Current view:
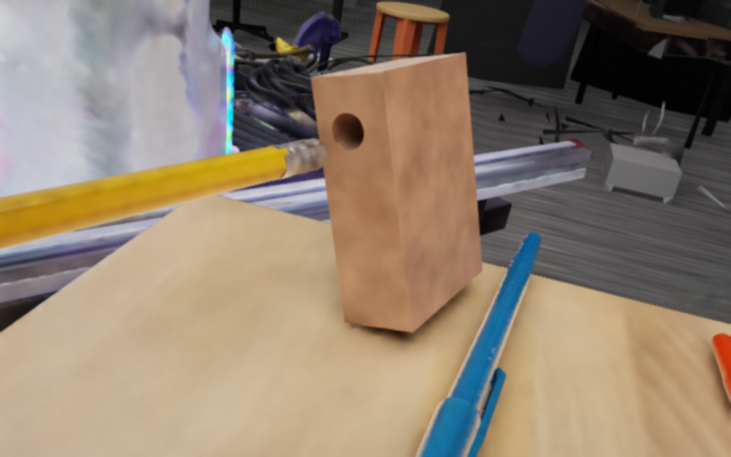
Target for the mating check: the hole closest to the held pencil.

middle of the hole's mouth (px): (347, 131)
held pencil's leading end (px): (313, 154)
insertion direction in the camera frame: [0.52, -0.29, 0.80]
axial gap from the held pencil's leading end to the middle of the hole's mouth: 10.0 mm
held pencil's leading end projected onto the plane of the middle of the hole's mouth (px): (336, 146)
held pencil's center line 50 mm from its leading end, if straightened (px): (156, 210)
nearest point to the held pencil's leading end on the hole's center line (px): (324, 139)
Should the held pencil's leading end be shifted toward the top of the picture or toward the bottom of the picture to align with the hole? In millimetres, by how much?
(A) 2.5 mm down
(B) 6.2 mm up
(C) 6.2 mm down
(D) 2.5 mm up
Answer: D
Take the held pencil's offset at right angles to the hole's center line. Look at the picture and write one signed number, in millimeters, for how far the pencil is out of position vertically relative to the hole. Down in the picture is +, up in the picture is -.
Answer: +2.5 mm
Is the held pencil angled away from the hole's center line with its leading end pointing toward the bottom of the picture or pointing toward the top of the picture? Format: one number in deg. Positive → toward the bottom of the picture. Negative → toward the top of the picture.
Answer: +4
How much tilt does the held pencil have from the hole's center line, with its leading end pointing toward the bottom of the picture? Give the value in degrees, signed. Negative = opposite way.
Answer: +4
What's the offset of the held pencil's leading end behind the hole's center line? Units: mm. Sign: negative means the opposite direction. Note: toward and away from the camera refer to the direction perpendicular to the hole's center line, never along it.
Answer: +4.7
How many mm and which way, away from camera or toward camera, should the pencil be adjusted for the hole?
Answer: 4.7 mm toward the camera.
